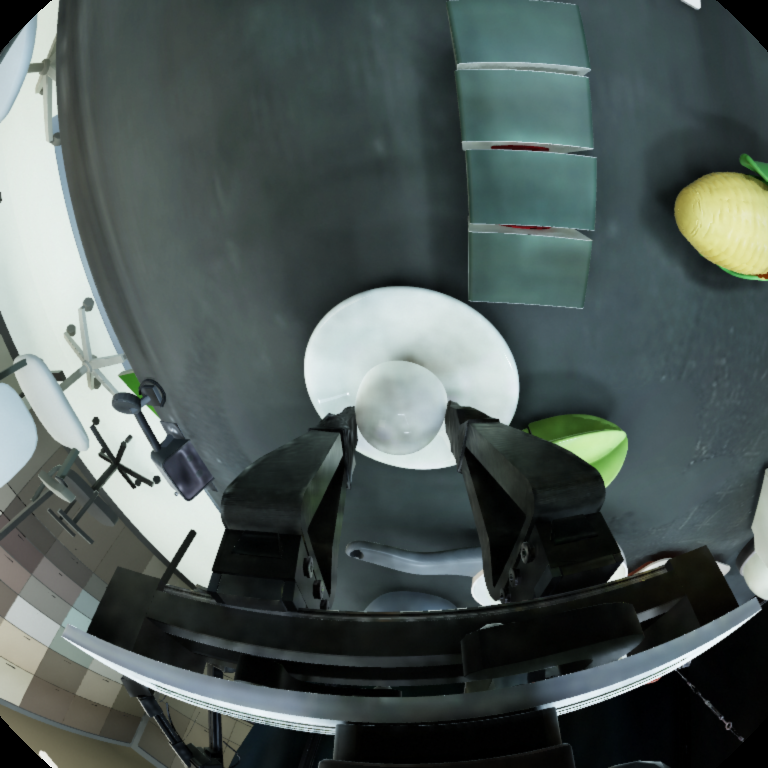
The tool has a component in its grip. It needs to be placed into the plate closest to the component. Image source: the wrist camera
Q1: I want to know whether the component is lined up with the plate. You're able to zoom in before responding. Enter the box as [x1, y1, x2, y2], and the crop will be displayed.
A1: [250, 220, 590, 560]
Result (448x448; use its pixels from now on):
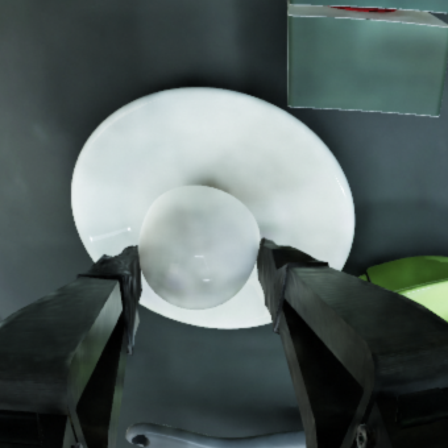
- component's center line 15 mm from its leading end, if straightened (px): (193, 264)
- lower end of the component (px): (201, 234)
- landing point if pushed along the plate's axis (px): (205, 221)
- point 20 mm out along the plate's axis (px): (193, 267)
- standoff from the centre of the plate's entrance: 7.5 mm
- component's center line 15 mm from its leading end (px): (192, 264)
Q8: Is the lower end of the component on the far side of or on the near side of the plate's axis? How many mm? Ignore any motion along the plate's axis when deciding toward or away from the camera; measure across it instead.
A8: 3.5 mm to the near side
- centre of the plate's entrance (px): (204, 229)
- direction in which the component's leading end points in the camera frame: [0.22, -0.56, 0.80]
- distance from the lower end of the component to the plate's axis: 3.5 mm
